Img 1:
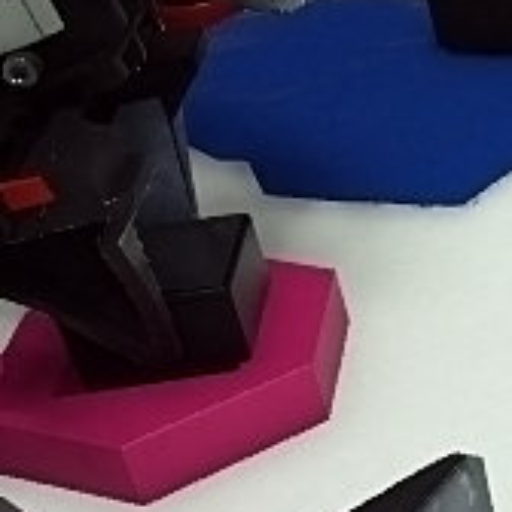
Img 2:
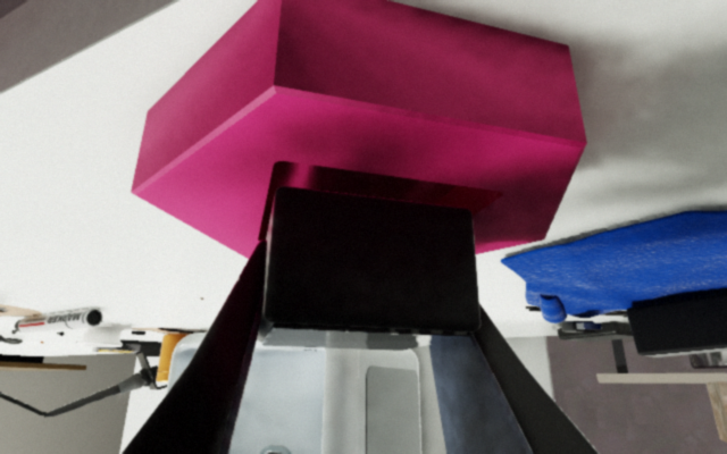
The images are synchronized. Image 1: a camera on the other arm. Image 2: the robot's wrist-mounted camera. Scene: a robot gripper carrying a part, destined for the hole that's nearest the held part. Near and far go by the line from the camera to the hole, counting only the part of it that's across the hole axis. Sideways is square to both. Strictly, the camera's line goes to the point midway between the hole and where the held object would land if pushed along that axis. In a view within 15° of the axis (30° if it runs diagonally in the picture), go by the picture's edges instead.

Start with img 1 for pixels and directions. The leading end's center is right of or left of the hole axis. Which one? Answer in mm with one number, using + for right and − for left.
+5.3

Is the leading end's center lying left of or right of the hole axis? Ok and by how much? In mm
Right, 5.3 mm

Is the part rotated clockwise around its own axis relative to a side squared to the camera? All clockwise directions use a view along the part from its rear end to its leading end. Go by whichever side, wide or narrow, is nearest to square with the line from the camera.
Yes
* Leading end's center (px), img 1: (182,333)
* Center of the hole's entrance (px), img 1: (164,336)
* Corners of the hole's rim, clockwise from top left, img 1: (94,304), (266,281), (238,371), (49,399)
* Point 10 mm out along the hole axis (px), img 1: (155,312)
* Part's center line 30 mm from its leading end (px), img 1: (155,259)
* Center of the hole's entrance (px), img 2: (363,220)
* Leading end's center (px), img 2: (355,229)
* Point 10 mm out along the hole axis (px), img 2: (363,256)
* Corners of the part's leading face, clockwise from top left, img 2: (276,182), (474,206), (404,258), (264,246)
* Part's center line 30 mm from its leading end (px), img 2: (352,337)
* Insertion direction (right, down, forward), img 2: [0.01, -0.94, 0.34]
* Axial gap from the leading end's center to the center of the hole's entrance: 0.5 mm
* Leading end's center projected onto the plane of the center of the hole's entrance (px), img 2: (355,227)
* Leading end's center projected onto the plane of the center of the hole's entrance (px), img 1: (183,335)
